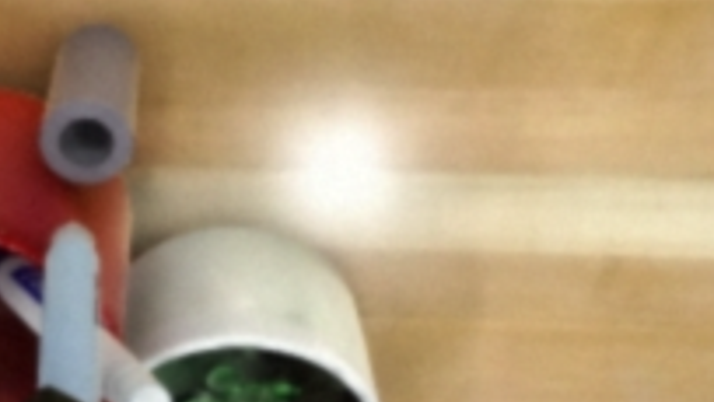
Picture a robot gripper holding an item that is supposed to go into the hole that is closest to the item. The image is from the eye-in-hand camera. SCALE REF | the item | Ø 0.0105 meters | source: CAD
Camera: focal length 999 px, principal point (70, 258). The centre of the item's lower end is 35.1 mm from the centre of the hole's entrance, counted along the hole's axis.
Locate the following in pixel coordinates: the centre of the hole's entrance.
(86, 143)
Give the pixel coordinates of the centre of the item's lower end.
(72, 223)
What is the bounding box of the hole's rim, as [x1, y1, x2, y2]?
[58, 118, 113, 167]
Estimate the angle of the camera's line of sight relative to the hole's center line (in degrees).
28
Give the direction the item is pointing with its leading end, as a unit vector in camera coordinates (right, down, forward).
[0.01, -0.53, 0.85]
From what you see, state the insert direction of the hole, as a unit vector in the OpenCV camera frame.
[0.08, -0.57, 0.82]
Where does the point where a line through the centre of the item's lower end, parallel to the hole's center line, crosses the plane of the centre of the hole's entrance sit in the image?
(85, 143)
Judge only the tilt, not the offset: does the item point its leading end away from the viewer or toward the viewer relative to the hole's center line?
away
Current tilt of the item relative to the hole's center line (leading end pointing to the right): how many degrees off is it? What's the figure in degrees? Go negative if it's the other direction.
-4
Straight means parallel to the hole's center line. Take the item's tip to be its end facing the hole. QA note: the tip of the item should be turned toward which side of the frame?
Right
